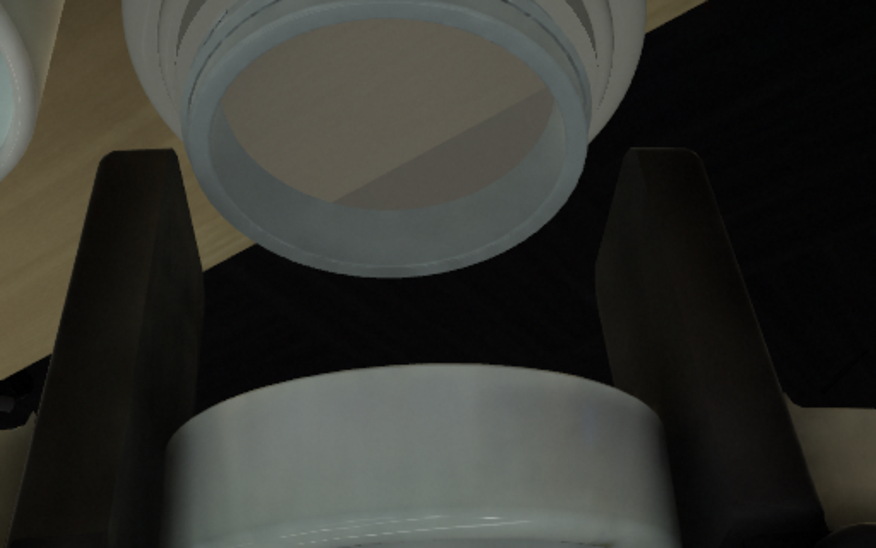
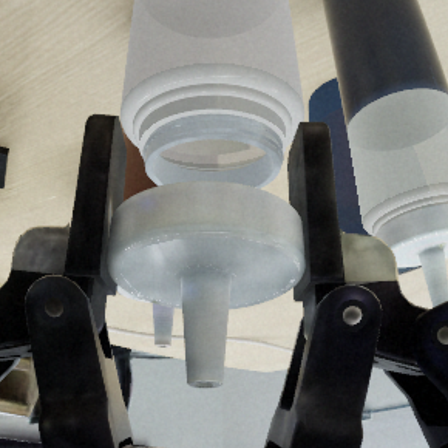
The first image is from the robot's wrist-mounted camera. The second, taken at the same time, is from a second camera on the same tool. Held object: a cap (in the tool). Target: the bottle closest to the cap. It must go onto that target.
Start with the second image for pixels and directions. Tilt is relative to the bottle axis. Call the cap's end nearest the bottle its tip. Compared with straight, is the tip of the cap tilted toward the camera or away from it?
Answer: The tip is tilted 8° away from the camera.

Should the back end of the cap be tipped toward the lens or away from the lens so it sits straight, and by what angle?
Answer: Away from the lens, 8°

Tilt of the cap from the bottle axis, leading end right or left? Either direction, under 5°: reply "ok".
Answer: ok

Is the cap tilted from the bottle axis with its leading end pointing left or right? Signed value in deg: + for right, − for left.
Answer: 1

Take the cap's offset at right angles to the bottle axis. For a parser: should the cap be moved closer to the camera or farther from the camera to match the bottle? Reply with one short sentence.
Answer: It should be moved farther from the camera.

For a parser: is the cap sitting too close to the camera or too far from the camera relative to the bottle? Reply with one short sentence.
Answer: It is too close to the camera.

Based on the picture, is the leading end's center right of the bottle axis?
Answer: No
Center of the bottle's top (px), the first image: [389, 162]
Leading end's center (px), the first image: [417, 457]
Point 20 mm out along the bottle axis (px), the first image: [392, 364]
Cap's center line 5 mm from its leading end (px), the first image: [419, 518]
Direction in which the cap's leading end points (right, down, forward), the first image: [-0.05, -0.88, 0.48]
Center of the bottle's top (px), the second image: [213, 170]
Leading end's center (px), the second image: [206, 232]
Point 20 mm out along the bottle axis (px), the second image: [214, 245]
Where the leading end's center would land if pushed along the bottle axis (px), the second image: [205, 146]
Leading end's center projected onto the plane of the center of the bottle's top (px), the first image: [411, 250]

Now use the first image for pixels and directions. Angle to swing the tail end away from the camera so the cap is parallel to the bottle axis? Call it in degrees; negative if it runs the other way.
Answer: -8

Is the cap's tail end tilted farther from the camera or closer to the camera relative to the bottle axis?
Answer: Farther
